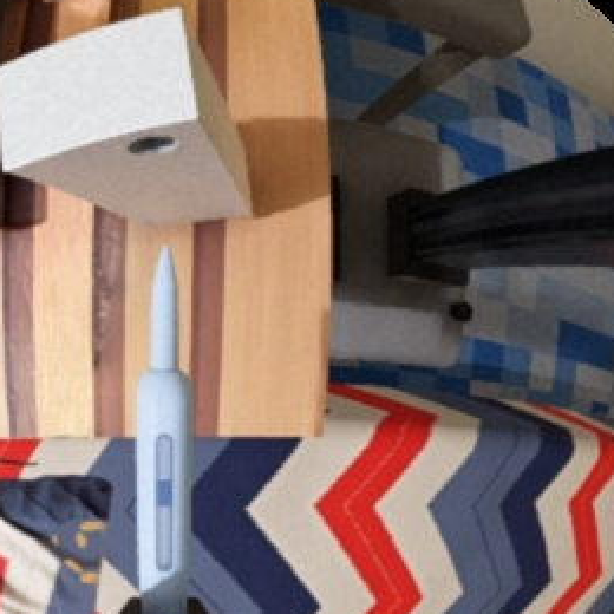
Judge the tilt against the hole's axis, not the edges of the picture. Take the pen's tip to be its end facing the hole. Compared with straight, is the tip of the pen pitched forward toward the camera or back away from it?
The tip is pitched back away from the camera.
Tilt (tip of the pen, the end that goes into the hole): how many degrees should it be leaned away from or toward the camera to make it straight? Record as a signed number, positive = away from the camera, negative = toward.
-4.4°
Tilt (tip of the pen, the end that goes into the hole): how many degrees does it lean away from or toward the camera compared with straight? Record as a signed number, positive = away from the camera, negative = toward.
4.4°
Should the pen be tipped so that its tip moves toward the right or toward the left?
Its tip should move toward the left.
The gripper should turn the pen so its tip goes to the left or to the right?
So the tip goes to the left.
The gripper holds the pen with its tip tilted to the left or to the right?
The tip is tilted to the right.
